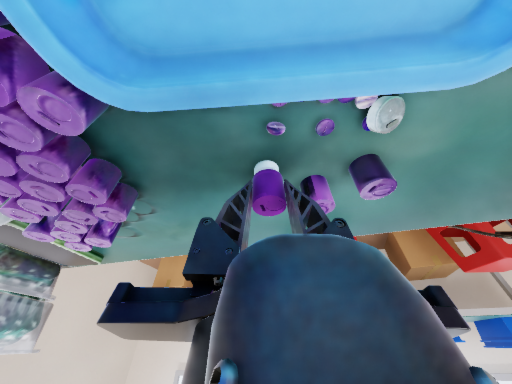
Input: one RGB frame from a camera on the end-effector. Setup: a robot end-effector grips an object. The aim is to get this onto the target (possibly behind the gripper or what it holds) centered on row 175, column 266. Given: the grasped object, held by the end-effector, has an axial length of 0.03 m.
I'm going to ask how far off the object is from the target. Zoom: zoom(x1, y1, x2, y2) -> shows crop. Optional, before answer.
zoom(220, 140, 320, 240)
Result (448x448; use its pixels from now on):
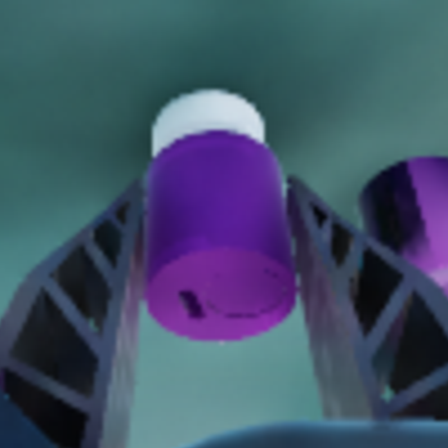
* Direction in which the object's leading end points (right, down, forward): [-0.01, -0.74, 0.67]
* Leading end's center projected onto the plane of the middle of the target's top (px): (212, 167)
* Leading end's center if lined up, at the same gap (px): (210, 172)
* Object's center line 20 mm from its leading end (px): (218, 255)
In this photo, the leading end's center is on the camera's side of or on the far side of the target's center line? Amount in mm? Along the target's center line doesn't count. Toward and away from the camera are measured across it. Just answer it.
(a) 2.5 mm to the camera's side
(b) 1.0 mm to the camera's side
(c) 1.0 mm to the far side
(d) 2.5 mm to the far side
d
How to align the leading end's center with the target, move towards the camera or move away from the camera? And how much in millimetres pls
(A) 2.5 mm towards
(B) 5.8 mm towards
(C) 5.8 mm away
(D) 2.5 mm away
A
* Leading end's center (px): (213, 180)
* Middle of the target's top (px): (209, 159)
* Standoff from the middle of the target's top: 3.5 mm
